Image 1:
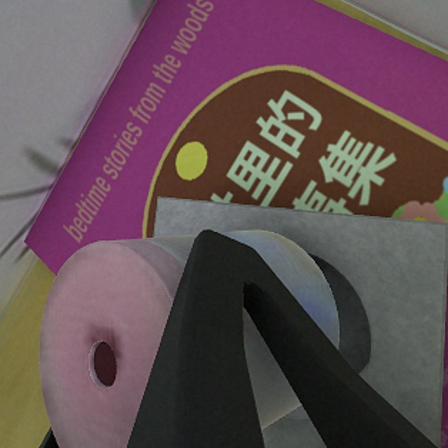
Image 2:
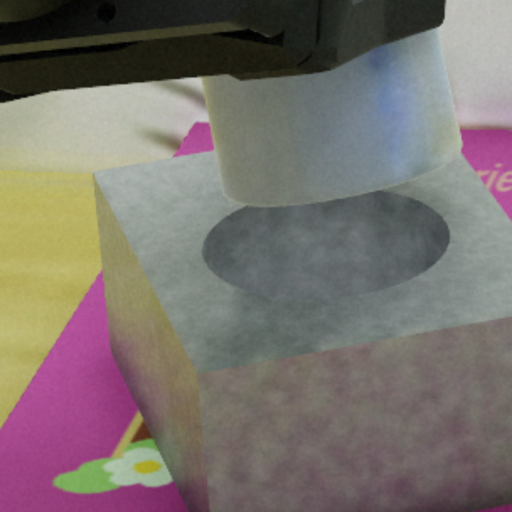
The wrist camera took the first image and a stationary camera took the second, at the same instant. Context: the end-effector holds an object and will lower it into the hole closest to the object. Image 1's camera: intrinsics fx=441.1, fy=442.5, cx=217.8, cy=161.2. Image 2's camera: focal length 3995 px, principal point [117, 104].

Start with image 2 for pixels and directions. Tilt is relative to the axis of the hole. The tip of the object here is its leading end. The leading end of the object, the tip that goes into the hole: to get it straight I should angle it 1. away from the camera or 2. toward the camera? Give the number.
1
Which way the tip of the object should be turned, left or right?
It should be turned to the left.
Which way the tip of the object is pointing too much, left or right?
It points too much to the right.
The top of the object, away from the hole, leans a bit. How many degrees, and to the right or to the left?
7° to the left
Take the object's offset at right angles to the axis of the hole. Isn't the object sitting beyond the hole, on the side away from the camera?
Yes
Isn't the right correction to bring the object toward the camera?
Yes
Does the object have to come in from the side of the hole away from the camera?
Yes
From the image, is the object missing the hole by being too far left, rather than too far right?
No
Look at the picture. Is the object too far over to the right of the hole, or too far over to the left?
right
